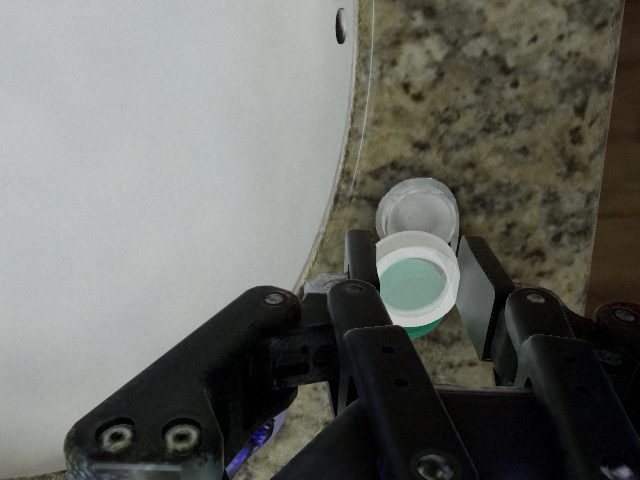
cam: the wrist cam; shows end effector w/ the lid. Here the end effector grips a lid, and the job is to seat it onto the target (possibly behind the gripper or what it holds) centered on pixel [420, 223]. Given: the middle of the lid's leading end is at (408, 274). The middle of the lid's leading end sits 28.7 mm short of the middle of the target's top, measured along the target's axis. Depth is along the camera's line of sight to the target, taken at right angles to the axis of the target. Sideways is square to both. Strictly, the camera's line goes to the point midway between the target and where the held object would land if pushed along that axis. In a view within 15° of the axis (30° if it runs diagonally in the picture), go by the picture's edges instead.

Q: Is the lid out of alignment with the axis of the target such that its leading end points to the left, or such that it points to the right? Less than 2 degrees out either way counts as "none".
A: right
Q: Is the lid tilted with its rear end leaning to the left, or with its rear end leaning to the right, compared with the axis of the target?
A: left
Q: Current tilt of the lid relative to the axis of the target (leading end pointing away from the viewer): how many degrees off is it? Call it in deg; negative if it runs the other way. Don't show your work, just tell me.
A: -2
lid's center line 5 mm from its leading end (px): (411, 282)
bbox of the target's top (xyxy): [384, 188, 456, 257]
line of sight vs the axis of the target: 26 degrees
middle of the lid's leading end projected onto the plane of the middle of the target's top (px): (391, 240)
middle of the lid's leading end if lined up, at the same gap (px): (443, 255)
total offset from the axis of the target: 0.0125 m
